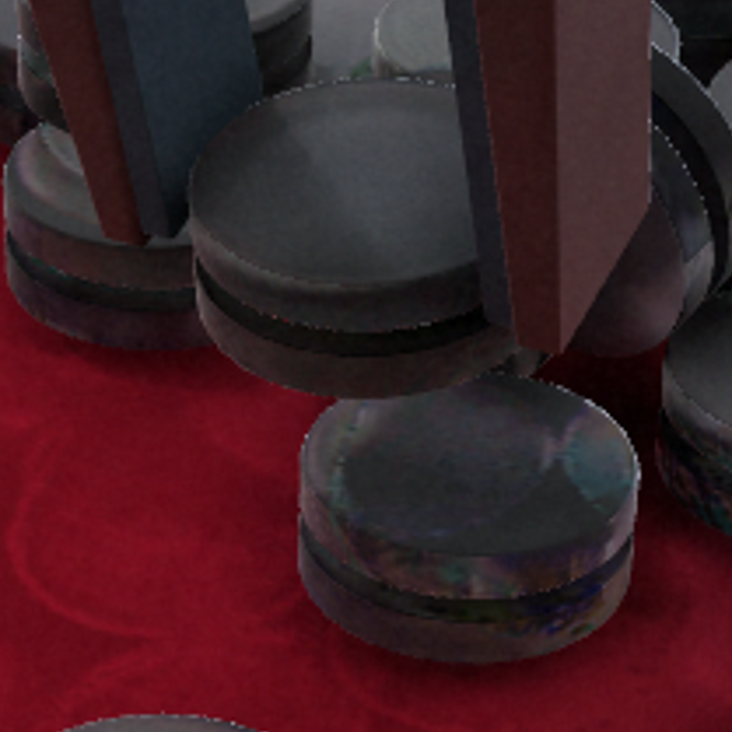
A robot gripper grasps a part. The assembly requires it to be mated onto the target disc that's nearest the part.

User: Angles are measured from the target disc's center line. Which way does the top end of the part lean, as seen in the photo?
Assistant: Left

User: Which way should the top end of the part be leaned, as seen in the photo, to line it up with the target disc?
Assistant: Right

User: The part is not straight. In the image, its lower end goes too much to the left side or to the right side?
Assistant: right

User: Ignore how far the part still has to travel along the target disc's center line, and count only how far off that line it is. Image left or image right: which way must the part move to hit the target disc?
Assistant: Image right

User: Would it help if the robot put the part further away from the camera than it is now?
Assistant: Yes

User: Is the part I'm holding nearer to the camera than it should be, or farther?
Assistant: It's nearer than it should be.

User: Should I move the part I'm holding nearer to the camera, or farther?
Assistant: I should move it farther.

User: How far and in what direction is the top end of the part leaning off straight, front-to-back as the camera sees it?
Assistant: 6° toward the camera

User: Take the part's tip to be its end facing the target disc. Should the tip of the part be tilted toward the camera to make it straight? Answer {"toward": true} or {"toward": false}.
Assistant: {"toward": true}
